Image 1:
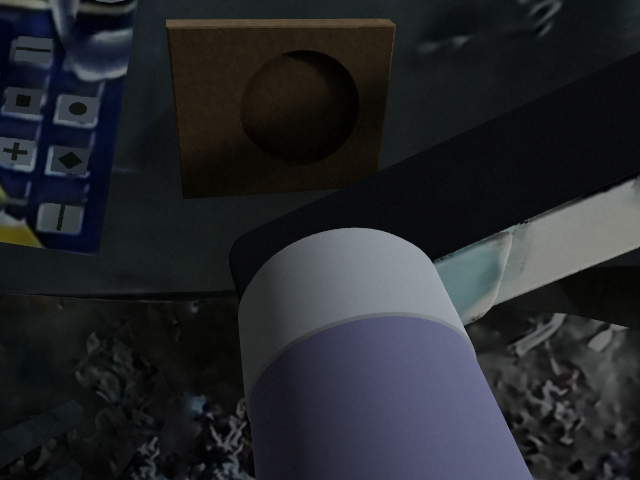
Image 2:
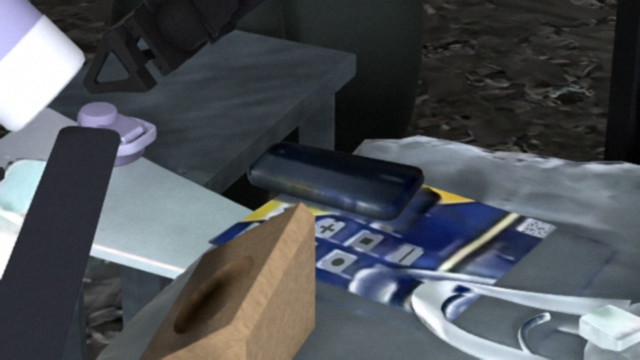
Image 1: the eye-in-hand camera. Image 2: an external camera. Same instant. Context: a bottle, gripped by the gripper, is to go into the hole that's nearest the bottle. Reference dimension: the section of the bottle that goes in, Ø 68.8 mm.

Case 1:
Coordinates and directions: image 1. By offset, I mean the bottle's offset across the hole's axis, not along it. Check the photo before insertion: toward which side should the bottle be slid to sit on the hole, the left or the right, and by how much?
The right, 17.0 mm
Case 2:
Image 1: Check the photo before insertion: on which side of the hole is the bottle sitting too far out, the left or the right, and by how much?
The left, 17.0 mm
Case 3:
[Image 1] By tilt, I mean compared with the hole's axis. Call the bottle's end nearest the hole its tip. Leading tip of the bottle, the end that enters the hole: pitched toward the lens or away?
Toward the lens
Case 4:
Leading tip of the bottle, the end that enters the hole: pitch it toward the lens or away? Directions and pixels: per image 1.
Away
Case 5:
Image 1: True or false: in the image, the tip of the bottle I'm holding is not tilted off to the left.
True
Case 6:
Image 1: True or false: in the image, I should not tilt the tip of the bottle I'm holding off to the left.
False
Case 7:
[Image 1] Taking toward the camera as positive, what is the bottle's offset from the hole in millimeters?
7.2 mm
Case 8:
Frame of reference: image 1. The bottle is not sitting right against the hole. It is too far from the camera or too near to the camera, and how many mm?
Too near to the camera, by 7.2 mm.
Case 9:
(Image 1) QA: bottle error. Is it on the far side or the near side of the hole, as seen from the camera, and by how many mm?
Near side, 7.2 mm
